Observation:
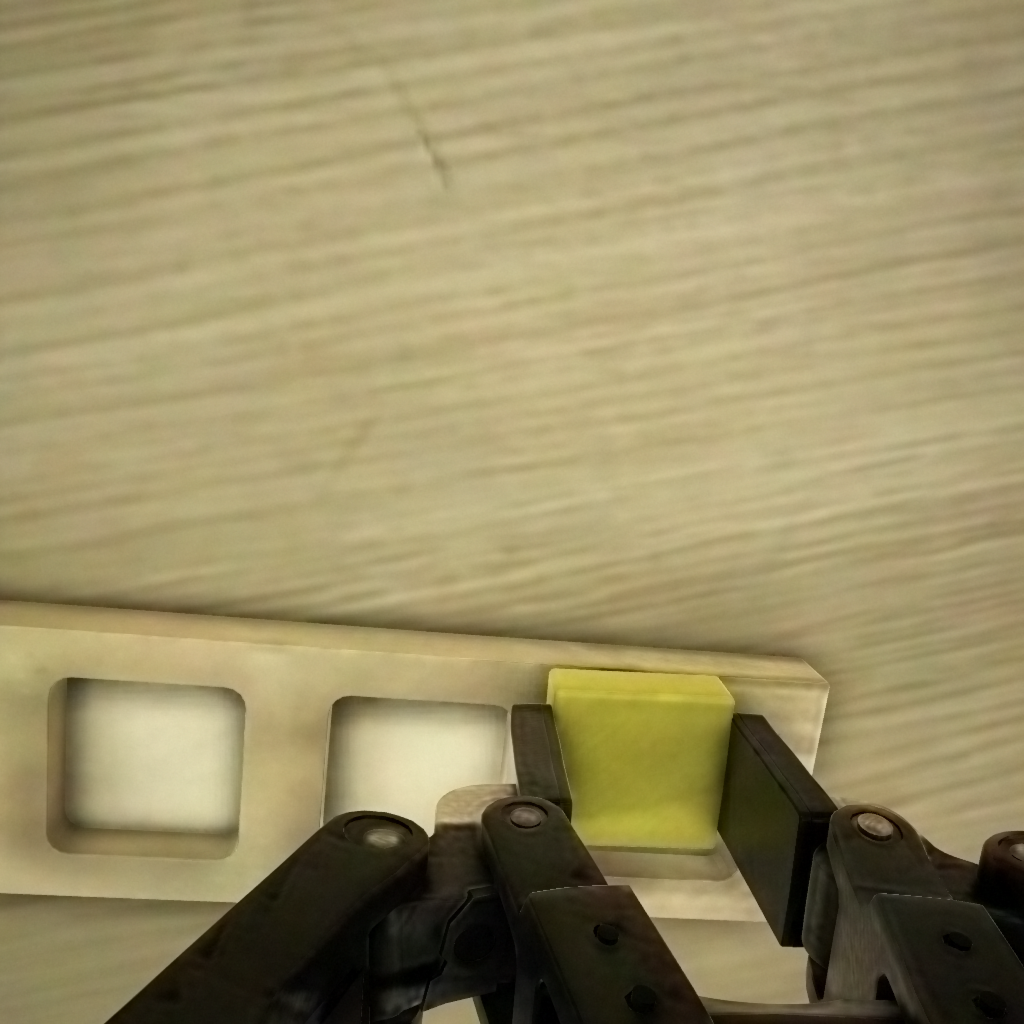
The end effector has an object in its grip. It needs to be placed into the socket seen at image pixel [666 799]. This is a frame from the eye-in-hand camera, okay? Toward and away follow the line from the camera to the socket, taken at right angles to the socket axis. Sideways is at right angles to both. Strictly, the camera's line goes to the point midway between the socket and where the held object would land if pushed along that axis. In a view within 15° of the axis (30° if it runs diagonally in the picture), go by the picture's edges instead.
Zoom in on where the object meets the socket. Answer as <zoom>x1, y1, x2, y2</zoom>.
<zoom>250, 424, 850, 1024</zoom>
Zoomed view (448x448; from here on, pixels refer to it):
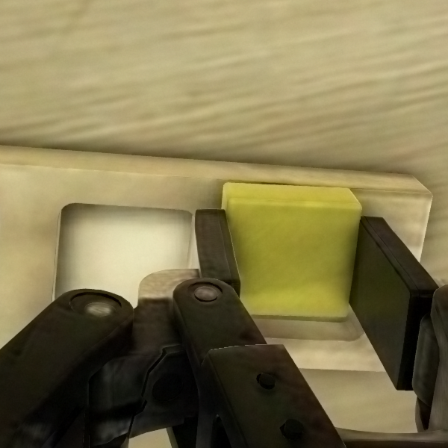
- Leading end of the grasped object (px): (281, 239)
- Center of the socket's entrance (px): (311, 280)
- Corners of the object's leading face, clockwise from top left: (223, 180), (350, 186), (336, 294), (213, 290)
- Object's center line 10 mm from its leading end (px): (288, 258)
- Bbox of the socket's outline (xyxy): [238, 213, 385, 342]
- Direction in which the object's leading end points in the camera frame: [-0.06, -0.21, 0.97]
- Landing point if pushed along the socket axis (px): (273, 223)
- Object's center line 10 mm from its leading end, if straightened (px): (290, 258)

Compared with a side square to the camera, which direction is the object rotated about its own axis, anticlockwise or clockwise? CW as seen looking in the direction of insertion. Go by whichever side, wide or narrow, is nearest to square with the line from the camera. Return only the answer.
Clockwise

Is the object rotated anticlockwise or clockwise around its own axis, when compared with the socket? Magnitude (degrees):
2.1° anticlockwise

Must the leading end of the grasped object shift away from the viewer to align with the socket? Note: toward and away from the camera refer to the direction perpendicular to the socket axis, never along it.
Yes

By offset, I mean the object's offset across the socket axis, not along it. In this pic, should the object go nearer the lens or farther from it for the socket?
Farther

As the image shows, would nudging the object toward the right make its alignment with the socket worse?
No

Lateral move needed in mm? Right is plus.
2 mm
